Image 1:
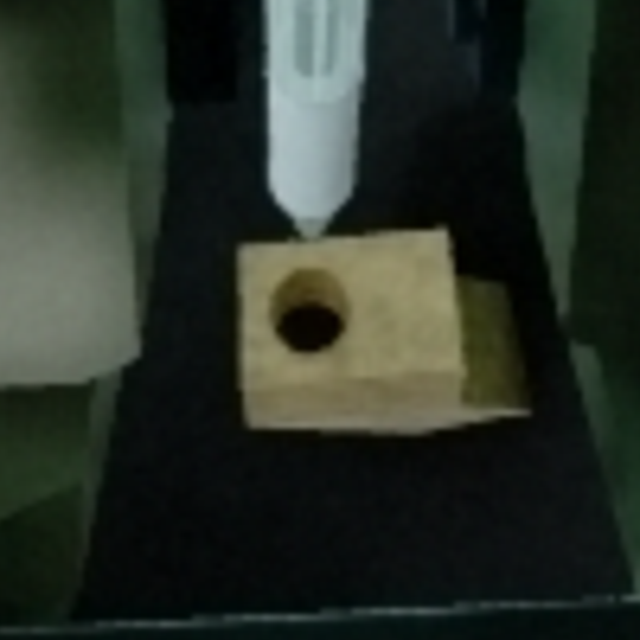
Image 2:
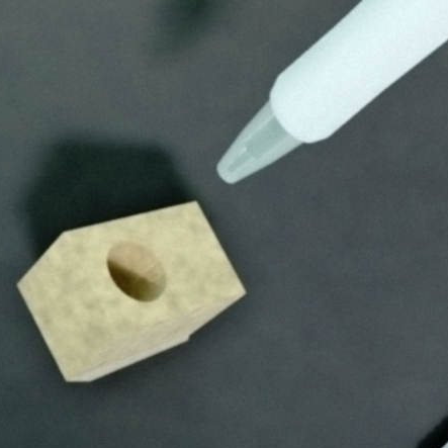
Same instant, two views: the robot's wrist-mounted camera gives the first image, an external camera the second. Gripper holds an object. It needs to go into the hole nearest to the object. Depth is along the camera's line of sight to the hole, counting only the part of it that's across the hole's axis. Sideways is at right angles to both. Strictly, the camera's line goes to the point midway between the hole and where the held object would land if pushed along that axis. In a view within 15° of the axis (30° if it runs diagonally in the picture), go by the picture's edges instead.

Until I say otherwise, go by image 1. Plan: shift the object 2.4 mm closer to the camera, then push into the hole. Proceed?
Yes. It's already straight, so go ahead.
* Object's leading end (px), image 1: [311, 223]
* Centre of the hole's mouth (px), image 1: [309, 309]
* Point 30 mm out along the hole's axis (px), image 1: [307, 241]
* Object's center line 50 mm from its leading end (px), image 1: [314, 76]
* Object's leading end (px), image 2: [227, 172]
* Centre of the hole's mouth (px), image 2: [137, 270]
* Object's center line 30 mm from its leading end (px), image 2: [358, 59]
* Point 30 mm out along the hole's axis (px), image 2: [229, 186]
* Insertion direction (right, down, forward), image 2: [-0.52, 0.37, 0.77]
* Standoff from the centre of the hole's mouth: 30.5 mm
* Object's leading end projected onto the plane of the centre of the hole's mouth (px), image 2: [134, 259]
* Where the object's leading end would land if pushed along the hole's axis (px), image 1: [313, 293]
